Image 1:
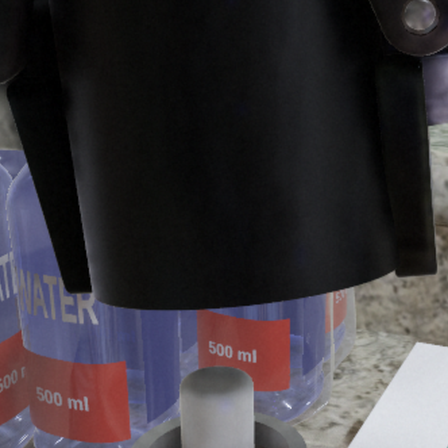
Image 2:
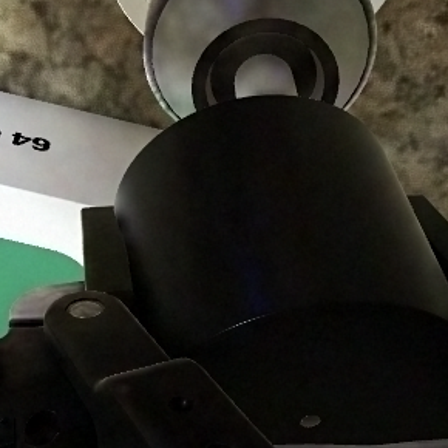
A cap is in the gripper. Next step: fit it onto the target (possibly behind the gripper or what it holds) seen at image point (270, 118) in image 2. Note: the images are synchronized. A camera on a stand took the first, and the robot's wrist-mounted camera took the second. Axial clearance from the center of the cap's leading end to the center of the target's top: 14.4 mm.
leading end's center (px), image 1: (251, 274)
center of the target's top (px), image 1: (216, 379)
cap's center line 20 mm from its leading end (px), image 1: (237, 156)
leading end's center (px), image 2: (251, 207)
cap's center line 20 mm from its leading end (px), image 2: (273, 287)
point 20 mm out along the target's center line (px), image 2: (279, 172)
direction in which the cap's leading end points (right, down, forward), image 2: [-0.05, -0.66, 0.75]
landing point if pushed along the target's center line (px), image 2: (246, 167)
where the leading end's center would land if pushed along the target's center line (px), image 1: (252, 351)
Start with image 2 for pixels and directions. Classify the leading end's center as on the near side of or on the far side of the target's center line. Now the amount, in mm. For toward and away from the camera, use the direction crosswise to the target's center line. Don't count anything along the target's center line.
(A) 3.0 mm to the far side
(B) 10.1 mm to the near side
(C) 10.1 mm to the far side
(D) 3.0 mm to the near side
C
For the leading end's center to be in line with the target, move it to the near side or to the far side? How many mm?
10.1 mm to the near side
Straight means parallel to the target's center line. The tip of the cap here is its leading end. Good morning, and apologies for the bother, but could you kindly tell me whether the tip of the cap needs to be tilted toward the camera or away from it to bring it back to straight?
Away
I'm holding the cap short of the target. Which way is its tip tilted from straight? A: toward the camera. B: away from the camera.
A
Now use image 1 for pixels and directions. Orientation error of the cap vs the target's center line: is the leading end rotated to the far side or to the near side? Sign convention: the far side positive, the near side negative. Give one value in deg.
-10.5
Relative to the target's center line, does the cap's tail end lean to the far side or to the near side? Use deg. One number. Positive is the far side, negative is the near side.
10.5
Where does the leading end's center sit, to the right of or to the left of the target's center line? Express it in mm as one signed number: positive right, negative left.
6.1
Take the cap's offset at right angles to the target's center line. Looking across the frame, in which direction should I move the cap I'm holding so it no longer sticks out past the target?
To the left.
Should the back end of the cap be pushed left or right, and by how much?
Right, 5.5°
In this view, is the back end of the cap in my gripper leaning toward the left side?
Yes
